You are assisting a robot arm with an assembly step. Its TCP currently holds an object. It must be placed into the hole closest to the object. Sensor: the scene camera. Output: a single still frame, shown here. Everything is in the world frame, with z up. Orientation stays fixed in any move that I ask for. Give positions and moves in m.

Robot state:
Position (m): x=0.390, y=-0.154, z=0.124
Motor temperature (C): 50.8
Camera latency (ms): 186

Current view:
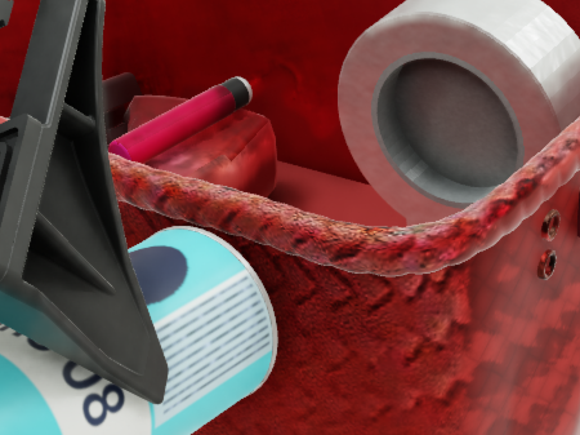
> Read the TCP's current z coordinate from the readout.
0.124
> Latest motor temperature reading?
50.8 C
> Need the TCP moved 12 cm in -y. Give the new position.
x=0.390, y=-0.274, z=0.124
